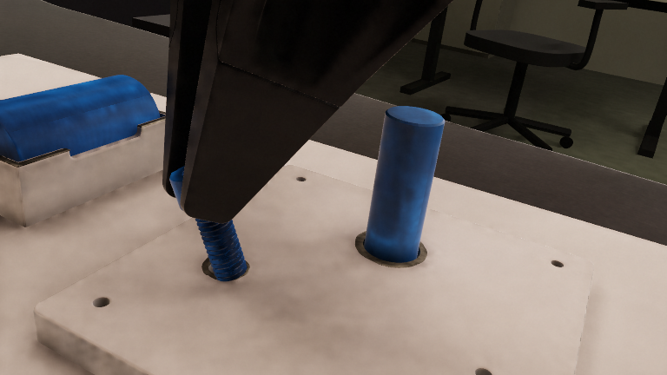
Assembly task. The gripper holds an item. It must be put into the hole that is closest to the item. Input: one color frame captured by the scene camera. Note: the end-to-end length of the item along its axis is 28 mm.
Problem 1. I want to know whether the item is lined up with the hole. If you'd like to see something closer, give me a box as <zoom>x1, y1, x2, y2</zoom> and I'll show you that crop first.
<zoom>140, 210, 290, 360</zoom>
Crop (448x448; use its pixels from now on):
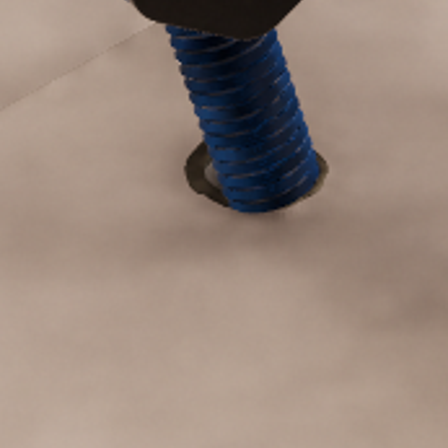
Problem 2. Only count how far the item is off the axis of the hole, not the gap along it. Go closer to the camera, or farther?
Farther.
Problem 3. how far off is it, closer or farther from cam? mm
closer, 8.5 mm
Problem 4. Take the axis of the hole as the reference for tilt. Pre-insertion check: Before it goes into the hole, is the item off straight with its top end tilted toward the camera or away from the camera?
Its top end is tilted 4° away from the camera.
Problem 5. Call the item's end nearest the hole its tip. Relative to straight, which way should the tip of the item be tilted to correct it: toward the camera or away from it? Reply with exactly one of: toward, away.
away
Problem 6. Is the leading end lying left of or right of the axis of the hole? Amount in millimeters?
1.5 mm right
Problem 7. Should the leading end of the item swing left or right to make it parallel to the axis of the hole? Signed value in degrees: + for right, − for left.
-18
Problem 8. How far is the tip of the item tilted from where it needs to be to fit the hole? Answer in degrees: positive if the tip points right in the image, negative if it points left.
+18°
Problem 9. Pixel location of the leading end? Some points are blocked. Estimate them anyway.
(273, 185)
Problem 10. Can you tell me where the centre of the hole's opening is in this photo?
(256, 168)
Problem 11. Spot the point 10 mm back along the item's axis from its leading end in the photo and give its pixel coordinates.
(237, 81)
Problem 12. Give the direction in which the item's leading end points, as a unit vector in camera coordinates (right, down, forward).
[0.21, 0.89, 0.40]
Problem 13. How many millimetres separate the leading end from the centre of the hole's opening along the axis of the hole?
4.1 mm
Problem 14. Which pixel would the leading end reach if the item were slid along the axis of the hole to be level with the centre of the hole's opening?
(271, 225)
